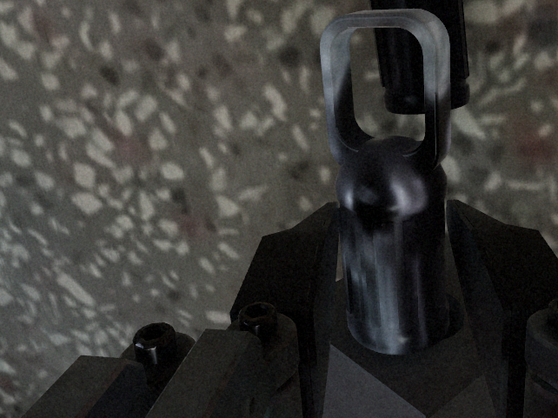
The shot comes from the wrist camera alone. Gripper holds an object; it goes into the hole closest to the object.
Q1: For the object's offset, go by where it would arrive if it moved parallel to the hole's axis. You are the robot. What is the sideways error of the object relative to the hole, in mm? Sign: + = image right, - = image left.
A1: -4.5 mm

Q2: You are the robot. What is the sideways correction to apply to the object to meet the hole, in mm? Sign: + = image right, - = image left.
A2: +4.5 mm

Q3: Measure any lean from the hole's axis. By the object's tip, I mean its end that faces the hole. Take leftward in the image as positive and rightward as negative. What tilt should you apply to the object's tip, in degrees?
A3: 5°

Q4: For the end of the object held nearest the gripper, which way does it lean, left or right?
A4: left

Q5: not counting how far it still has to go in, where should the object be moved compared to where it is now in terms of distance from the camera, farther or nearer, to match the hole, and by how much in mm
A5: farther, 10.5 mm

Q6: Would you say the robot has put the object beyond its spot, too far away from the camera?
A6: No

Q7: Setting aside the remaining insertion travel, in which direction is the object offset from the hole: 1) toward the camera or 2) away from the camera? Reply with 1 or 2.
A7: 1
